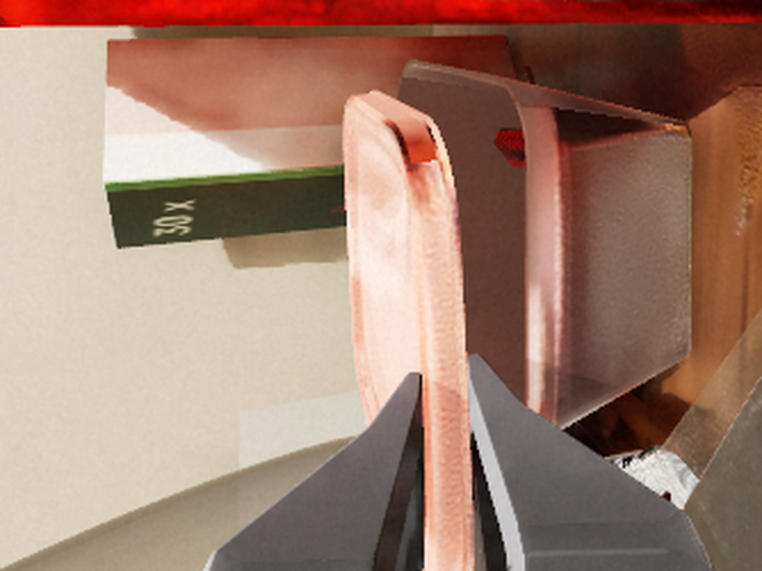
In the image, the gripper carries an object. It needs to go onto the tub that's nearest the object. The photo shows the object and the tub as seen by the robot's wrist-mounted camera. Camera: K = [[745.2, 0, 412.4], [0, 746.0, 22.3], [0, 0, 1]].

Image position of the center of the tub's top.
[448, 228]
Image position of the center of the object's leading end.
[407, 292]
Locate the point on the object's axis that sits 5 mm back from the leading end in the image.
[390, 294]
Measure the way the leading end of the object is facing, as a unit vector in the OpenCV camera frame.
[0.97, -0.05, 0.23]
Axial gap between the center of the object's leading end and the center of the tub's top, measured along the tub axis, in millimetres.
17.5 mm
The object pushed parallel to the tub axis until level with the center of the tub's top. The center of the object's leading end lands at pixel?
[466, 284]
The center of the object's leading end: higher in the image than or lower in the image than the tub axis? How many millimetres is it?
Lower, 15.9 mm
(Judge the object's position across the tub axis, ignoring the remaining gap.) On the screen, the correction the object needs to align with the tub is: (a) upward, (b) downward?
(a) upward
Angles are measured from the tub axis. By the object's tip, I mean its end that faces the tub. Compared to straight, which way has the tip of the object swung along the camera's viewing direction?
Toward the camera
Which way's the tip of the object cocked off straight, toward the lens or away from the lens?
Toward
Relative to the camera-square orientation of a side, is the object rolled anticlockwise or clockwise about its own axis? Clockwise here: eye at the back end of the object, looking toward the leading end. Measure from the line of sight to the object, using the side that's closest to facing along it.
Clockwise
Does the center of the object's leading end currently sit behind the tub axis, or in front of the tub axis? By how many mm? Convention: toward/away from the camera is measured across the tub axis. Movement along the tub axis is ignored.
In front, 8.6 mm
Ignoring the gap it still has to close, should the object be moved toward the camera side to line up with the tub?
No
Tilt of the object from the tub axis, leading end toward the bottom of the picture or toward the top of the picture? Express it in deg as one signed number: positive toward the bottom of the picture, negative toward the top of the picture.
-0.5
